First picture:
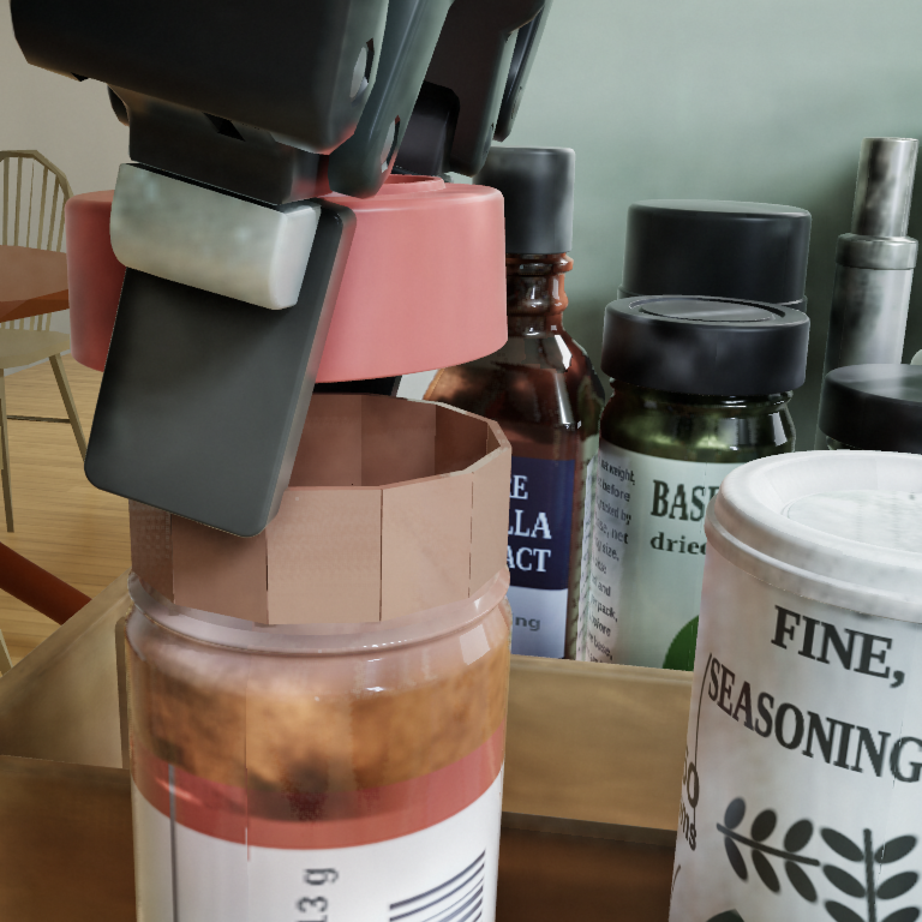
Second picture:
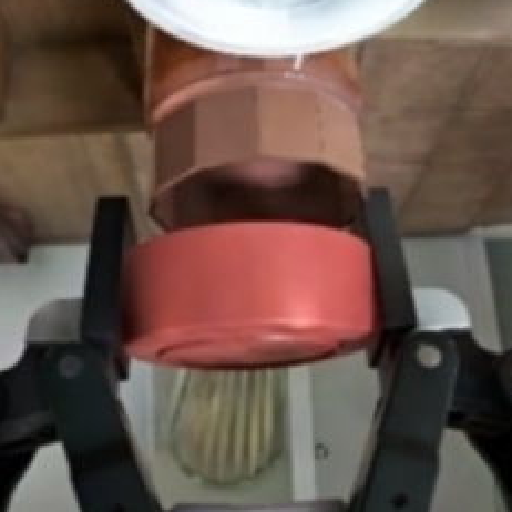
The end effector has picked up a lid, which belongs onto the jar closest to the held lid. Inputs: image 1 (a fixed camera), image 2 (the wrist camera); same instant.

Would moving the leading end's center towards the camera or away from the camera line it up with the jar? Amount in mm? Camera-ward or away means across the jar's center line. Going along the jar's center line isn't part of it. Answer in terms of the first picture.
4.8 mm towards
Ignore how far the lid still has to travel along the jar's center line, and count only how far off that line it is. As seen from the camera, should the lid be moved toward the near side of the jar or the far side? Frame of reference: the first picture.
near
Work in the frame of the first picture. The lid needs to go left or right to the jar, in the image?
Right
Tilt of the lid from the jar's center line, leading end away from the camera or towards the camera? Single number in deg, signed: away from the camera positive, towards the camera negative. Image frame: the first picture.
-1
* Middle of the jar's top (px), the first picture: (321, 434)
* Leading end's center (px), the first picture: (294, 341)
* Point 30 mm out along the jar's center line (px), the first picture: (320, 201)
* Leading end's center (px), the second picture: (245, 265)
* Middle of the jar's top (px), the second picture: (259, 209)
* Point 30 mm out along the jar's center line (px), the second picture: (267, 341)
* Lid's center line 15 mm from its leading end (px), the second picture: (248, 331)
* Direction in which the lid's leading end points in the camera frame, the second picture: [-0.04, -0.91, 0.41]
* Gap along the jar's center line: 11.4 mm
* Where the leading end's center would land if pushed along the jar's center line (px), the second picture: (243, 218)
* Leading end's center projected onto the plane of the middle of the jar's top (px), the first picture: (295, 424)
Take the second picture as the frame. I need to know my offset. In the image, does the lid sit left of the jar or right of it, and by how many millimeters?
Left of it, 3.7 mm
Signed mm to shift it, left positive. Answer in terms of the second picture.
-3.7 mm
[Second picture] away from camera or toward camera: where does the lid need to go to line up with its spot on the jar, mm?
toward camera, 4.6 mm
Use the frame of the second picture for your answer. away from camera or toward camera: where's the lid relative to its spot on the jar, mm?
away from camera, 4.6 mm
